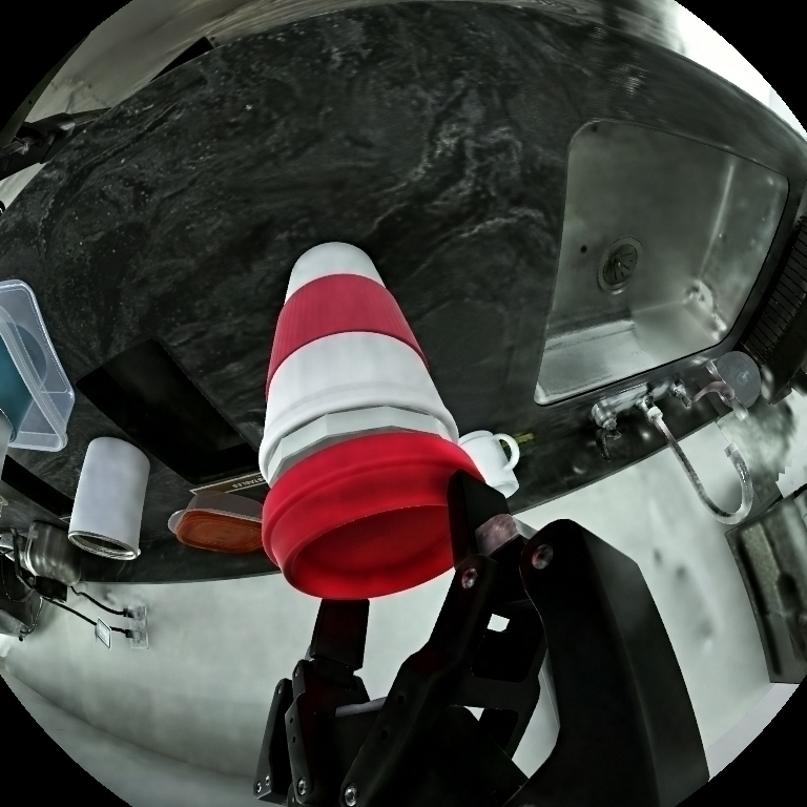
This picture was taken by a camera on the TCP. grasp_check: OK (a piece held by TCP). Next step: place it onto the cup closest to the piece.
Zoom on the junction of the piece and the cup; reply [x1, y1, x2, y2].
[200, 330, 530, 660]
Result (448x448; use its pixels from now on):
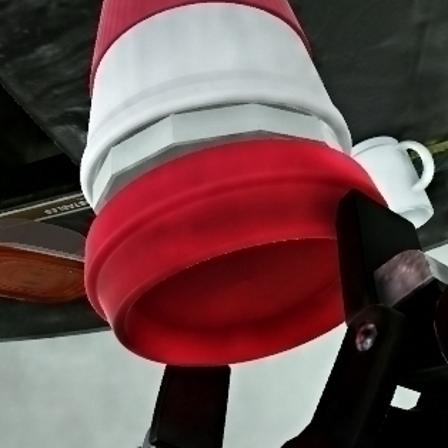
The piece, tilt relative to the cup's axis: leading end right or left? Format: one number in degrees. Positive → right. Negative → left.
-3.7
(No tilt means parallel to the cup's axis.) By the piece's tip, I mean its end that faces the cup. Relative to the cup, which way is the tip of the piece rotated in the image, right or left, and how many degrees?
Left, 3.7 degrees
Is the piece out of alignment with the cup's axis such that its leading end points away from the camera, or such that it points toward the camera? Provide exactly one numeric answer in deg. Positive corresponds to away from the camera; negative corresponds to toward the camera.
11.5
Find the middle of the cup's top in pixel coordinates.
[224, 207]
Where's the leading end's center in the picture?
[237, 249]
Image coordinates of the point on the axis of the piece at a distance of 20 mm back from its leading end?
[254, 306]
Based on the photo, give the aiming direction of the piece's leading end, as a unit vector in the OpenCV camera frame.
[-0.28, -0.60, 0.74]
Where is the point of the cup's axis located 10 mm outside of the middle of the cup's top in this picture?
[230, 236]
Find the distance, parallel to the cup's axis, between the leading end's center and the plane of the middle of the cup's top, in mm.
15 mm
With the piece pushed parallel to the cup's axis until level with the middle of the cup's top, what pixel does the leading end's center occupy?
[229, 207]
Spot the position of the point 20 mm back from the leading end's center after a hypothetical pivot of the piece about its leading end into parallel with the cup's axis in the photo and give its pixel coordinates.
[250, 311]
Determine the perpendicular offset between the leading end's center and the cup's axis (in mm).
1 mm
